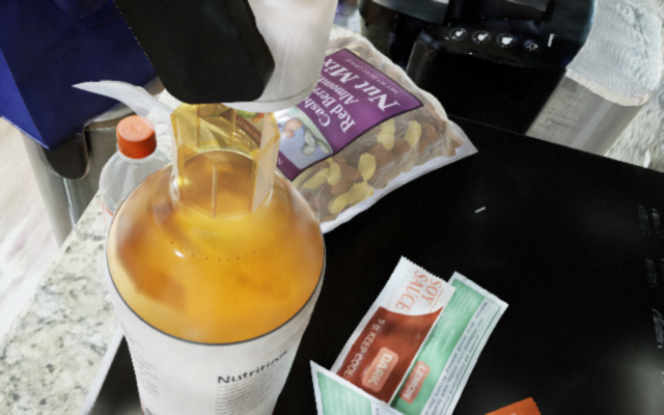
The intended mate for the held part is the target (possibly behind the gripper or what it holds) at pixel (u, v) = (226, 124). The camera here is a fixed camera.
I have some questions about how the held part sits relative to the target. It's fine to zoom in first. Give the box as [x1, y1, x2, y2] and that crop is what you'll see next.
[150, 0, 400, 250]
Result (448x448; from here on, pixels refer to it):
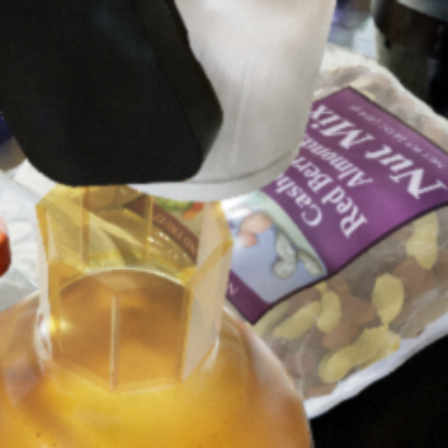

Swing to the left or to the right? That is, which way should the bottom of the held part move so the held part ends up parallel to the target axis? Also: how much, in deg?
right, 1°

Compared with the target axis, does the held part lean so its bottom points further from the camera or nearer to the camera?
further

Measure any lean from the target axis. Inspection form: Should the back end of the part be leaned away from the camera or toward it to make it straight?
The back end should be leaned 3° away from the camera.

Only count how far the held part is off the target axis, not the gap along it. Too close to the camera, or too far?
Too far.

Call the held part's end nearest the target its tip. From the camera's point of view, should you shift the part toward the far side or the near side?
The near side

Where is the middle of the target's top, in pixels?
(135, 223)

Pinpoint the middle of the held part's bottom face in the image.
(185, 107)

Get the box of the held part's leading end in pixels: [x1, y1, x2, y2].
[60, 23, 304, 202]

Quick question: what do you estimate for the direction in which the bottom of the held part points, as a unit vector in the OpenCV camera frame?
[-0.20, 0.54, 0.82]

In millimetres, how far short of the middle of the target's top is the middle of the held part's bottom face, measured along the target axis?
13.7 mm

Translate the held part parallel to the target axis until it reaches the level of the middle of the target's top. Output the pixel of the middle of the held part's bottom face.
(177, 186)
